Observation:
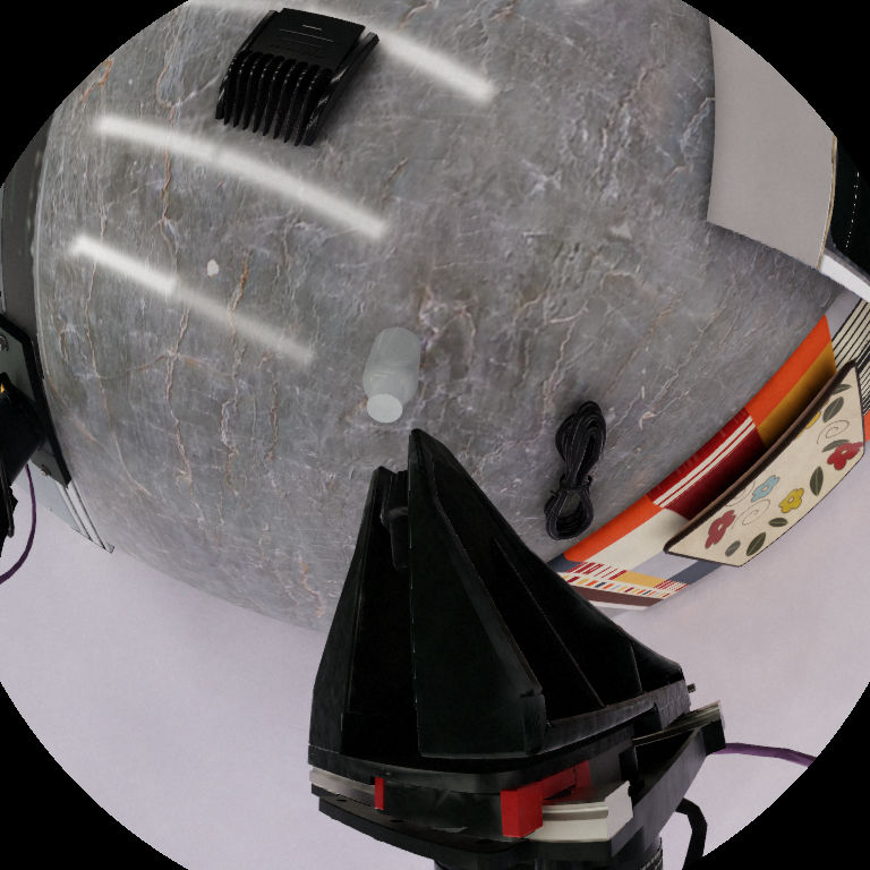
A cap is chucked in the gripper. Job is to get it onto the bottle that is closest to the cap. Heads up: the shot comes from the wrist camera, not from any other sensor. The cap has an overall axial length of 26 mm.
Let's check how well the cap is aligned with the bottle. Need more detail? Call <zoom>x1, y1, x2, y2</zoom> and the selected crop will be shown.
<zoom>290, 340, 550, 600</zoom>
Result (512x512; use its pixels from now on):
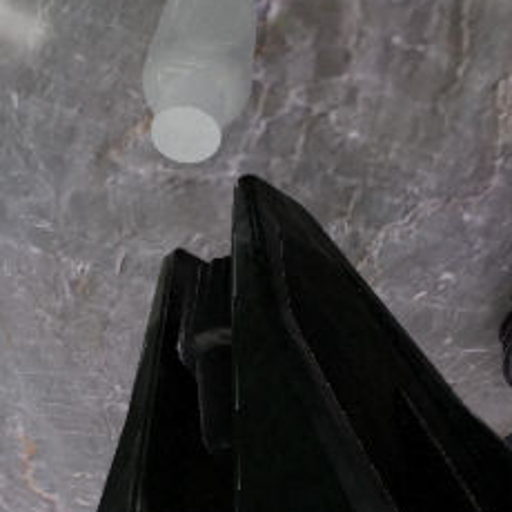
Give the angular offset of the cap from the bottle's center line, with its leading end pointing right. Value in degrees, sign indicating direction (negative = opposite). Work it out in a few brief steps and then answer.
Leading end at (239, 291)
20 mm back along its center line: (232, 415)
If it were straight, that would be at (231, 416)
The difference has a component of 0.8 px right
At about 8.18 px/mm, that's 0.8 / 8.18 = 0.1 mm
Its rear end leans asin(0.1 / 20) = 0° that way
Answer: 0
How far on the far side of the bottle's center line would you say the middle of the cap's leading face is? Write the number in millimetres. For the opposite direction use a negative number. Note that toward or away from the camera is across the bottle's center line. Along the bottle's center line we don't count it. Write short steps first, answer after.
Leading end at (239, 291), bottle at (185, 135)
Gap along the axis ≈ 26.9 mm
Pushed straight on, it lands at (248, 167)
Its miss has a component of 23.5 px farther from the camera
Scale that way ≈ 4.66 px/mm
Offset = 23.5 / 4.66 = 5.0 mm
Answer: 5.0
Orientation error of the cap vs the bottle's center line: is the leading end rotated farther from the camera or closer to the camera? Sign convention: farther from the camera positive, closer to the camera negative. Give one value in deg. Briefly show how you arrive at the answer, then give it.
Leading end at (239, 291)
20 mm back along its center line: (232, 415)
If it were straight, that would be at (231, 416)
The difference has a component of 0.6 px closer to the camera
At about 3.9 px/mm, that's 0.6 / 3.9 = 0.2 mm
Its rear end leans asin(0.2 / 20) = 1° that way, so its leading end points farther from the camera
Answer: 1
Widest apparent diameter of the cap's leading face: 108 px
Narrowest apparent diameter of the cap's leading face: 69 px
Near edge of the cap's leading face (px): (246, 254)
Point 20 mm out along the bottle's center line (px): (169, 221)
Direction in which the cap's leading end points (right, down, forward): [0.00, -0.66, 0.75]
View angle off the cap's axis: 50°
